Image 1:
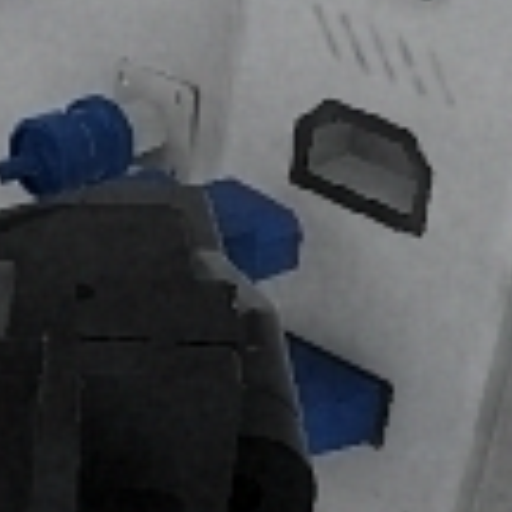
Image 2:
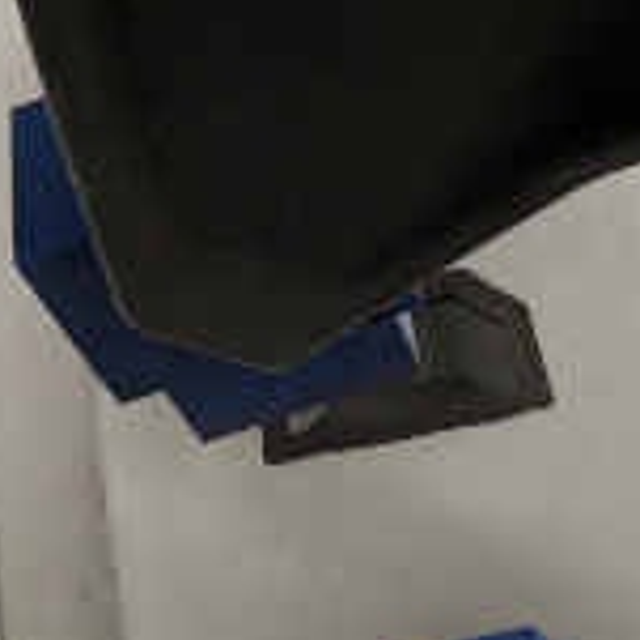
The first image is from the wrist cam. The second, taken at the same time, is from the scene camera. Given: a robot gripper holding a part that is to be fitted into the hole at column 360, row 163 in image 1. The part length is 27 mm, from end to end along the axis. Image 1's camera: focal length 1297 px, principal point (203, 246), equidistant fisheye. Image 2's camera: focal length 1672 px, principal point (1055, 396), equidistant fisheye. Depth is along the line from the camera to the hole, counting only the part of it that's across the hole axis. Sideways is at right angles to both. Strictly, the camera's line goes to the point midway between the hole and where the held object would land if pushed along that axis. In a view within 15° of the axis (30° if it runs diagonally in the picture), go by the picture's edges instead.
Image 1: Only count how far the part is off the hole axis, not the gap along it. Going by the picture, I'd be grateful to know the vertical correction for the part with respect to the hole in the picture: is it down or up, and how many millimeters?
Up, 1 mm
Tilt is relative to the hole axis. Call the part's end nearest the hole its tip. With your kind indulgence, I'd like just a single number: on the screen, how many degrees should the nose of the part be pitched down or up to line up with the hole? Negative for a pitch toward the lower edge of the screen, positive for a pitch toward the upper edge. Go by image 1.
+5.9°
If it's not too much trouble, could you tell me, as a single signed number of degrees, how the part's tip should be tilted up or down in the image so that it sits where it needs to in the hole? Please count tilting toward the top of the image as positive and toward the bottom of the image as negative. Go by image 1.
+5.9°
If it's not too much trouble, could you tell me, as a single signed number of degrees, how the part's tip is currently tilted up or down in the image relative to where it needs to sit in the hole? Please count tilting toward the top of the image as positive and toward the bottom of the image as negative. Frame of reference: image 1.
-5.9°
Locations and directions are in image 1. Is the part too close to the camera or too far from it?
Too far
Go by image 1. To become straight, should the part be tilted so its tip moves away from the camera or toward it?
It should be tilted so its tip moves away from the camera.
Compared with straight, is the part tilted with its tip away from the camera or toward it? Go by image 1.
It's tilted with its tip toward the camera.
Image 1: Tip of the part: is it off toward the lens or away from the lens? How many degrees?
Toward the lens, 8.0°
